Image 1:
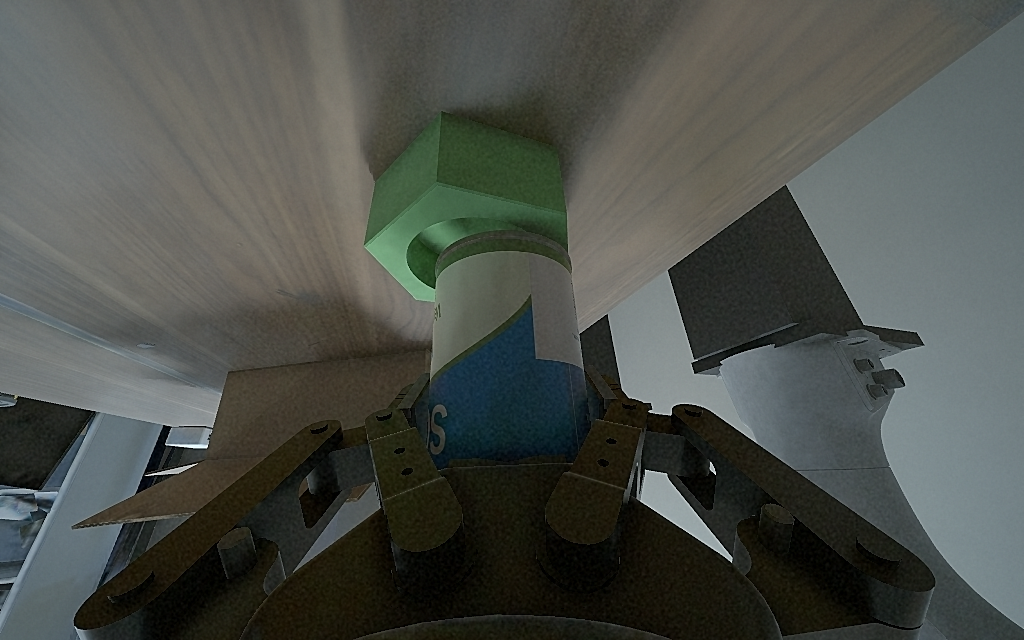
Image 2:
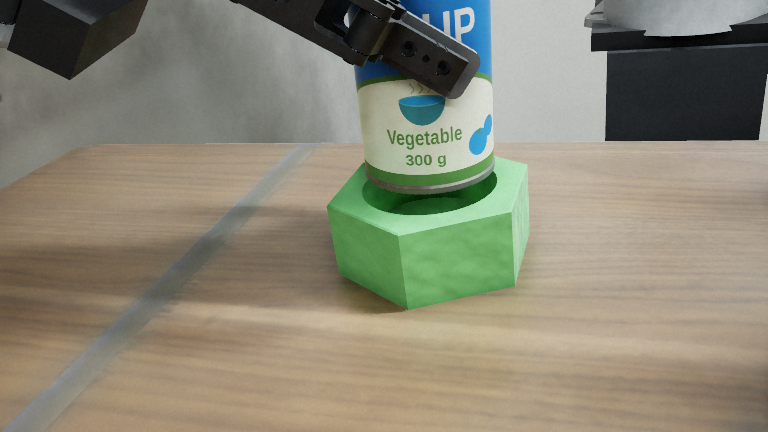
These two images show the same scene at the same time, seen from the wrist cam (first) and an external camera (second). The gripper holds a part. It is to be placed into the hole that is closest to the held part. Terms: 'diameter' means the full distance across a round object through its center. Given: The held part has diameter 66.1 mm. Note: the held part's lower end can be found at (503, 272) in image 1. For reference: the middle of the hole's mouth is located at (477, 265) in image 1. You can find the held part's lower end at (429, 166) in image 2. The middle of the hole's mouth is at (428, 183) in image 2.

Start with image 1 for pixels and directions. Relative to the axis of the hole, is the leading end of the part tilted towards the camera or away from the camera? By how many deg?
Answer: Towards, 2°

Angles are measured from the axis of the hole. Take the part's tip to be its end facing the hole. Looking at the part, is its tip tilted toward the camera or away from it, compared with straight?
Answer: toward

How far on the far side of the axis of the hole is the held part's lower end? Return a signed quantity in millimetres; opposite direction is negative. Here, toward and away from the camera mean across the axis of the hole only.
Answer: 1.1

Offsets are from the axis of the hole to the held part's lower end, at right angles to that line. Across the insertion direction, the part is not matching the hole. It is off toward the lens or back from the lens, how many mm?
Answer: Back from the lens, 1.1 mm.
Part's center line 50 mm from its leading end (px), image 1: (507, 372)
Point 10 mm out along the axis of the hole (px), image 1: (477, 282)
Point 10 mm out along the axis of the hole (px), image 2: (426, 165)
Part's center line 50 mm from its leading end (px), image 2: (422, 69)
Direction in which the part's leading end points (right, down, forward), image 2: [0.09, 0.89, 0.46]
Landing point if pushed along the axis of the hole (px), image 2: (430, 172)
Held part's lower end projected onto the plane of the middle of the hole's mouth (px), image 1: (503, 266)
